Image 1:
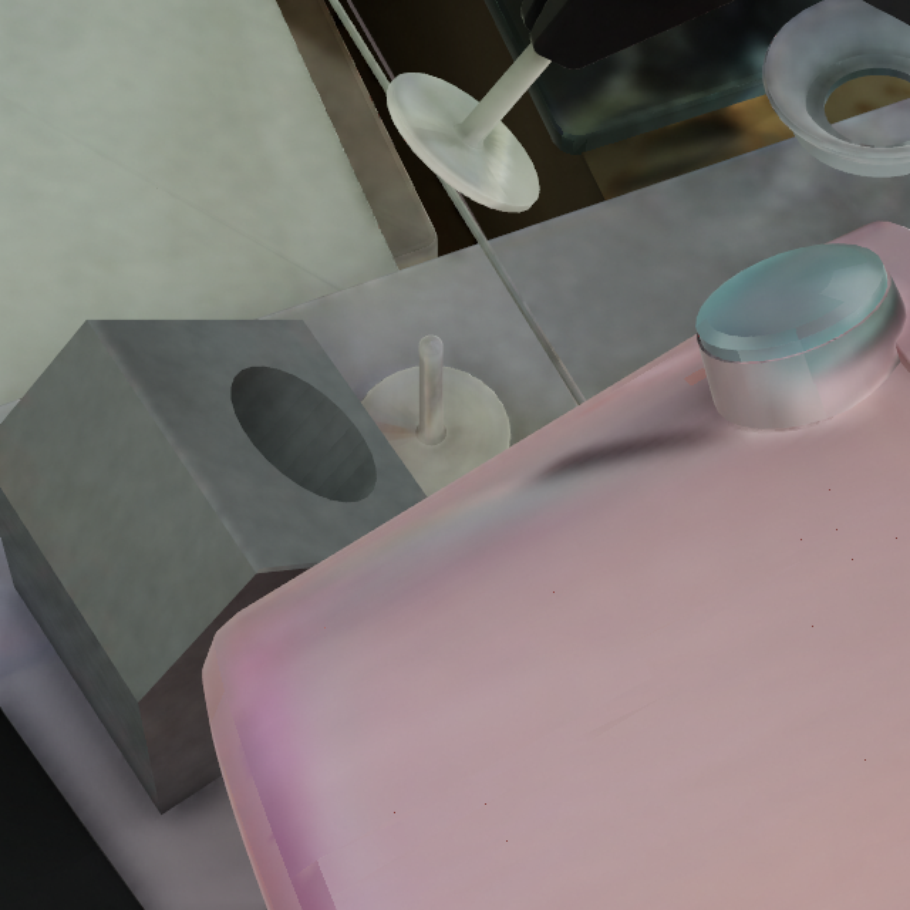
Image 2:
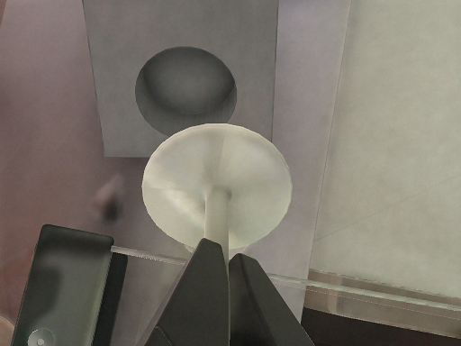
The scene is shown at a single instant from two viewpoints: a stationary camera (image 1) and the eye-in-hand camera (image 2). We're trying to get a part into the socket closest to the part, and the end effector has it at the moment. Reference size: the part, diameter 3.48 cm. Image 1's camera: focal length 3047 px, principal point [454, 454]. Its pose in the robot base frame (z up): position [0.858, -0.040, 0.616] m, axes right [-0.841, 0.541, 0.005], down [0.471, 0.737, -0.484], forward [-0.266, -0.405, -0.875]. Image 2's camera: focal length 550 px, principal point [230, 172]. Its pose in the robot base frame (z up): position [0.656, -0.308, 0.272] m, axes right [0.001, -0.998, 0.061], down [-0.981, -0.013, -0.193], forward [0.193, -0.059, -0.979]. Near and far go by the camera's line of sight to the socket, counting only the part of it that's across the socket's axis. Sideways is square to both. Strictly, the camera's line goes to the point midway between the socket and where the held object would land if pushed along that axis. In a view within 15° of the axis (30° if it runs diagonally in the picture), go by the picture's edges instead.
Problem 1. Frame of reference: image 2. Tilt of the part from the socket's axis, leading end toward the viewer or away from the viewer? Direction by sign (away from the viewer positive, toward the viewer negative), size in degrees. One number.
0

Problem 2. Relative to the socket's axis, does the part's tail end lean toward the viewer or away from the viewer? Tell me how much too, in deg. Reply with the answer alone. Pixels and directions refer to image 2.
0 deg

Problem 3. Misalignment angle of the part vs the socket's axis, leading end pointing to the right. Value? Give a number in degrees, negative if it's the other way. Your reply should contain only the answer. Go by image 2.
0

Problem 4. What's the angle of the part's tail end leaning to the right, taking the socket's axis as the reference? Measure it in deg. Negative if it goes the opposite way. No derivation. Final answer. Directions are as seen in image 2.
0

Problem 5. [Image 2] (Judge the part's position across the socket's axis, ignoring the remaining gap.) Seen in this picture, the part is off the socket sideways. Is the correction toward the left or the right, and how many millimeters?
Toward the left, 11.1 mm

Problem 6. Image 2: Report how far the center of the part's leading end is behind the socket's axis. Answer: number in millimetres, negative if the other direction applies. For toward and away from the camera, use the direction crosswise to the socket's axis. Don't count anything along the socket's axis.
-9.1
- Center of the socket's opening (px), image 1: [304, 433]
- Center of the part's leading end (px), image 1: [460, 146]
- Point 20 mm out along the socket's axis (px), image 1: [364, 366]
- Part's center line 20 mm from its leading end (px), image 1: [525, 70]
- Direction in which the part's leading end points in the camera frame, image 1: [-0.60, 0.65, 0.46]
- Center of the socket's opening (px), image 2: [186, 95]
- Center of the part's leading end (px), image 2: [217, 188]
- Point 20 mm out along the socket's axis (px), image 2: [182, 122]
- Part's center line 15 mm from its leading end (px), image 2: [216, 228]
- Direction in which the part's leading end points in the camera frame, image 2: [-0.01, -0.54, 0.84]
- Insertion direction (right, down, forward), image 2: [0.00, -0.54, 0.84]
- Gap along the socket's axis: 69.0 mm
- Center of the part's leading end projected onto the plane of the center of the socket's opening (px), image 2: [220, 74]
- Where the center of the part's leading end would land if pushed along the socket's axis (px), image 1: [248, 388]
